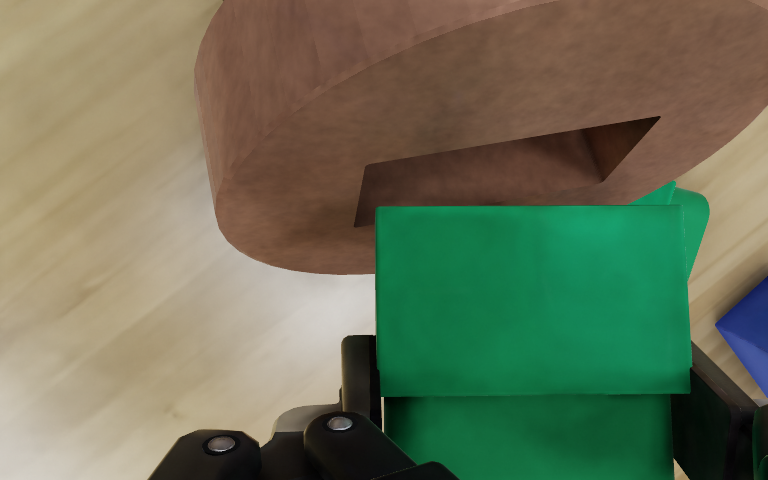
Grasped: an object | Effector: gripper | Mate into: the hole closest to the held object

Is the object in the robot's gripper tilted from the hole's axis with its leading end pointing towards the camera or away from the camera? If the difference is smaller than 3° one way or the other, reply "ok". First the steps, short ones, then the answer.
If it were straight, the object would be seen about 72° from end-on
It's seen about 82° from end-on
Its back end leans 82 - 72 = 10° away from the camera, so its leading end points towards the camera
Answer: towards
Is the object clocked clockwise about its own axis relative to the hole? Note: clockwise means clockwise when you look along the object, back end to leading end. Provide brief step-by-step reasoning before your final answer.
Across its leading end, its midline runs from [375, 217] to [655, 215]
Matched to the hole, that would run from [376, 215] to [648, 218]
So it's rolled about 7° counterclockwise
Answer: no
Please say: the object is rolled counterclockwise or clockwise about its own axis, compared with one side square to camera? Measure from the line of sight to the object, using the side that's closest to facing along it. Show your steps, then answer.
Across its leading end, its midline runs from [375, 217] to [655, 215]
Square to the camera, that would run from [377, 221] to [663, 211]
So it's rolled about 11° clockwise
Answer: clockwise
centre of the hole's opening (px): [499, 175]
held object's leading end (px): [515, 216]
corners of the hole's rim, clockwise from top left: [365, 164], [662, 115], [602, 183], [353, 228]
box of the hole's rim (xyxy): [353, 115, 662, 228]
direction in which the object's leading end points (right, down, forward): [-0.01, -0.99, 0.12]
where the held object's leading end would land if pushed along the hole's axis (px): [502, 174]
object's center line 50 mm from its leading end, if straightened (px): [587, 442]
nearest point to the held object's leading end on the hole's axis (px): [512, 217]
